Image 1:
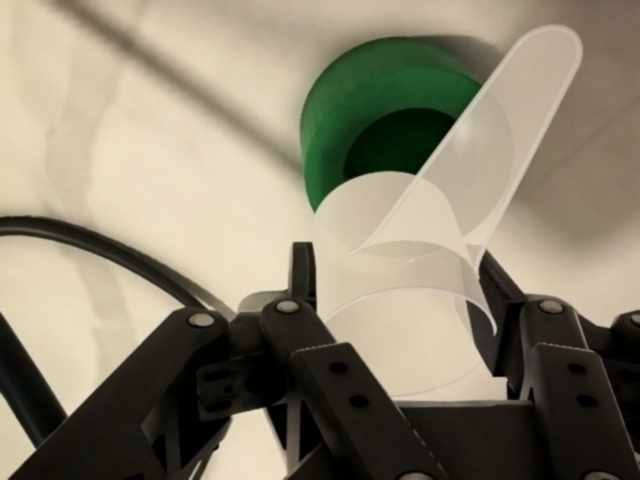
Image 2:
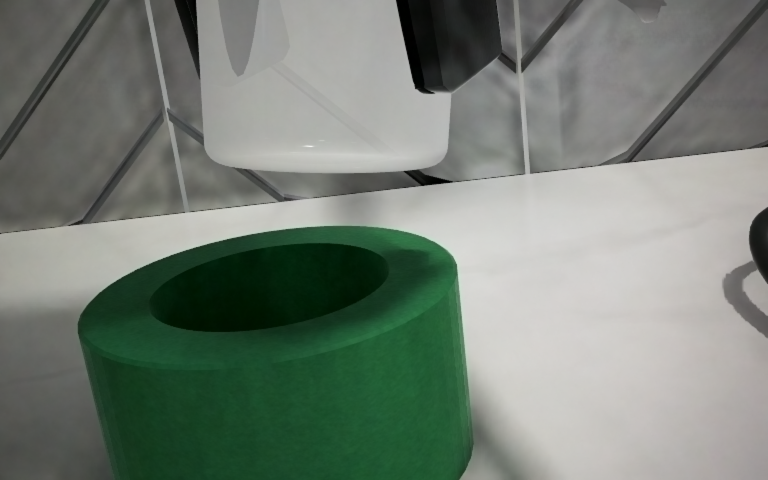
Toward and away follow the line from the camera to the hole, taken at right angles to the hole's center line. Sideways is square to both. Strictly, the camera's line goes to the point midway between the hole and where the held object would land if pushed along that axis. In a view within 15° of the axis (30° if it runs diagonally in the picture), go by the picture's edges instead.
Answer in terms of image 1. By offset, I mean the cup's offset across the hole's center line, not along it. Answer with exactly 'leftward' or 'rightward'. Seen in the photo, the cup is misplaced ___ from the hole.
leftward
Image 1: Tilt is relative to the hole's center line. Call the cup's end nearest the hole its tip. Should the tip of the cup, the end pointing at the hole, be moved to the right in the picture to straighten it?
No
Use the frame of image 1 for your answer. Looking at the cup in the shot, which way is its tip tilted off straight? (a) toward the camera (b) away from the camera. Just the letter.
a
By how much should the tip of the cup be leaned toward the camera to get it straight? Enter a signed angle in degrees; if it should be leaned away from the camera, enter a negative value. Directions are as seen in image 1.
-9°
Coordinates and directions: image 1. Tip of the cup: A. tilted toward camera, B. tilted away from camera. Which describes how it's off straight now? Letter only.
A
